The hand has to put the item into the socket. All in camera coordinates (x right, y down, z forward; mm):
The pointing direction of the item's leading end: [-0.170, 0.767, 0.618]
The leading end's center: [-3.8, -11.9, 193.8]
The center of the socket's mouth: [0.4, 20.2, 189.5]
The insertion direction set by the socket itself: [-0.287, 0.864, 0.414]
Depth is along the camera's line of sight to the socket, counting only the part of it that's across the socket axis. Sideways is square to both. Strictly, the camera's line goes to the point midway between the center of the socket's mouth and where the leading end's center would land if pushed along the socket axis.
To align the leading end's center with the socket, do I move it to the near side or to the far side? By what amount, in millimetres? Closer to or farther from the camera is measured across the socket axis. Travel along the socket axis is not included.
16 mm to the near side

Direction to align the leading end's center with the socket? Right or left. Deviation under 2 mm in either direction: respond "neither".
right

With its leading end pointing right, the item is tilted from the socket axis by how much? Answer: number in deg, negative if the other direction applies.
5

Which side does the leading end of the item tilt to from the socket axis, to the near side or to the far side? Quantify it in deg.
14° to the far side
